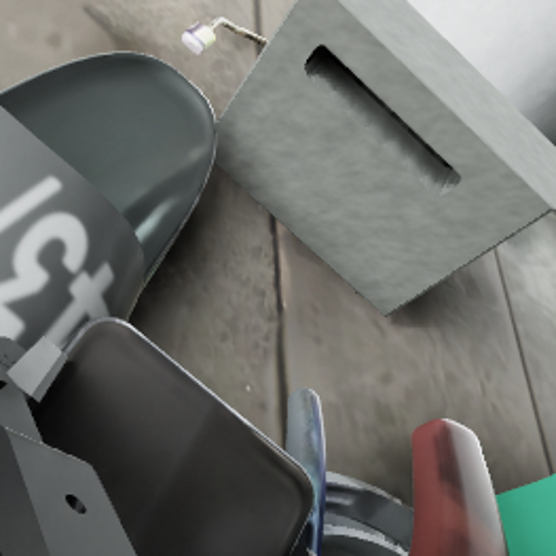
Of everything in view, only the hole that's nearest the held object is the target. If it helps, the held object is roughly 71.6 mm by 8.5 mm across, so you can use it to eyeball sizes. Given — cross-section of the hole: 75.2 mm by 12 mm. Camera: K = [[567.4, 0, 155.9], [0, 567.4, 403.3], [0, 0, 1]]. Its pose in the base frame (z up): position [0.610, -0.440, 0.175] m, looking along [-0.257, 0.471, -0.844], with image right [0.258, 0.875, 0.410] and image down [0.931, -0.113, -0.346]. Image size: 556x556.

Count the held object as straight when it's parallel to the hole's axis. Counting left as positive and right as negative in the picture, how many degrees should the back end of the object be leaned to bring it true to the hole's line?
-2°
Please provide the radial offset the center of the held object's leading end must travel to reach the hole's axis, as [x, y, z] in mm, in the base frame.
[-2.0, -1.7, -1.4]
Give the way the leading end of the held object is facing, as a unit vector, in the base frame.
[-0.68, 0.72, 0.17]
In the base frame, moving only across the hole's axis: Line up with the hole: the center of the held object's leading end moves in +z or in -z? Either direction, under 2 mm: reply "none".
none
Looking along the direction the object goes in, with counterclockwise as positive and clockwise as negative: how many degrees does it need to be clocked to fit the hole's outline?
4°
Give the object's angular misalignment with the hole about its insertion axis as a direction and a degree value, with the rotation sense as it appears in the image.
clockwise 4 deg
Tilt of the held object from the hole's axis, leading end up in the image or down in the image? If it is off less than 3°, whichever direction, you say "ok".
Up
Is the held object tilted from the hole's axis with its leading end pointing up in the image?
Yes
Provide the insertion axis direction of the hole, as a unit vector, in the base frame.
[-0.65, 0.76, 0.00]
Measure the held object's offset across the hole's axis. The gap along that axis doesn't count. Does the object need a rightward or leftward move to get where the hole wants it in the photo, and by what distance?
Leftward, 3.0 mm
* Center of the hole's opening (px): (381, 123)
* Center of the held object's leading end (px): (214, 398)
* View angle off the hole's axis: 26°
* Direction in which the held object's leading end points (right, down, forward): [0.52, -0.77, 0.37]
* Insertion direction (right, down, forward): [0.49, -0.69, 0.52]
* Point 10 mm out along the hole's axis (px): (374, 135)
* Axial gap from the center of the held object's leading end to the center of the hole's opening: 15.19 cm
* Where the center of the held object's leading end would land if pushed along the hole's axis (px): (389, 125)
